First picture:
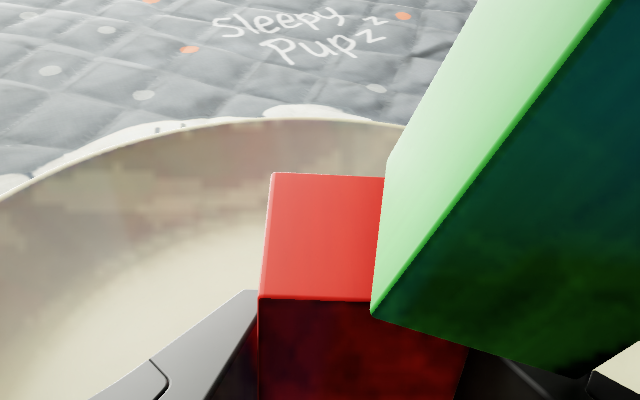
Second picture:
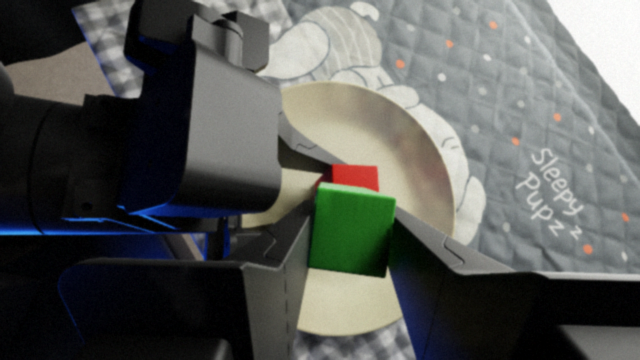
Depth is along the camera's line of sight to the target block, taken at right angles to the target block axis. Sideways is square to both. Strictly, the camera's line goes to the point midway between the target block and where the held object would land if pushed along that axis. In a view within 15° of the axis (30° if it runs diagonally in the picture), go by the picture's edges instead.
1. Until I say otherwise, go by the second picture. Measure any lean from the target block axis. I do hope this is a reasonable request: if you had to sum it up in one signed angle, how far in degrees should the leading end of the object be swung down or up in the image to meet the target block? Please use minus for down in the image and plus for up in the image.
-7°
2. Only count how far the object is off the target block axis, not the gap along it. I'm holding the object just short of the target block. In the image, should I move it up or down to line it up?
up
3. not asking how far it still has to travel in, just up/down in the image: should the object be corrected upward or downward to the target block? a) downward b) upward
b
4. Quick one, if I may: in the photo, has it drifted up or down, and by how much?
Down, 6 mm
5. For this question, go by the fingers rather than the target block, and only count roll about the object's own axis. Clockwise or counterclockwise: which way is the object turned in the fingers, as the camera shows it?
clockwise
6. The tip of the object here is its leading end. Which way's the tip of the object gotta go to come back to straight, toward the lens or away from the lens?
Toward
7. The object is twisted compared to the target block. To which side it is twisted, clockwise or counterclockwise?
Clockwise
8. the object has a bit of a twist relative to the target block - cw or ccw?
cw
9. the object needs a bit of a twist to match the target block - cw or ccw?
ccw
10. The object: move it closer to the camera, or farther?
Farther
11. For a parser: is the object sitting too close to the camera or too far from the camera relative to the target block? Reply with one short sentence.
It is too close to the camera.
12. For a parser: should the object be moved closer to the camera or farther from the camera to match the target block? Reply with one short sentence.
It should be moved farther from the camera.
